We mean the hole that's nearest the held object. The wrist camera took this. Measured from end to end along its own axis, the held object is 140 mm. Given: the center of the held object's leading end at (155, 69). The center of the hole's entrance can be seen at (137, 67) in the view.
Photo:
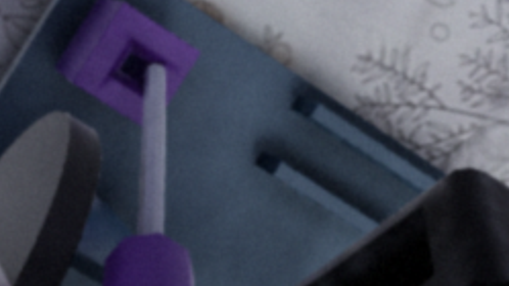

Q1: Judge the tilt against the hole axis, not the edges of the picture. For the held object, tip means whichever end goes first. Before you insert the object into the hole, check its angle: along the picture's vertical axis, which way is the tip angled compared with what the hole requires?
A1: Up
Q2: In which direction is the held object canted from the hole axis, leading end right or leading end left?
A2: Right
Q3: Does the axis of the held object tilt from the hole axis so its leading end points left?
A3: No
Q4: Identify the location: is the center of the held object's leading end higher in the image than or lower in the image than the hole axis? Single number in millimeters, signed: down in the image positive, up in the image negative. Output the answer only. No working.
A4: -0.8
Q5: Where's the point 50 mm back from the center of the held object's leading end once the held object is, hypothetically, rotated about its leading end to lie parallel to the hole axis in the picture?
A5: (210, 96)
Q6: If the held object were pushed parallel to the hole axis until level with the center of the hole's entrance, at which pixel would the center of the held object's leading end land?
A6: (144, 64)
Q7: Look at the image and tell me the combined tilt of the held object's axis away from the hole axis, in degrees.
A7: 24°
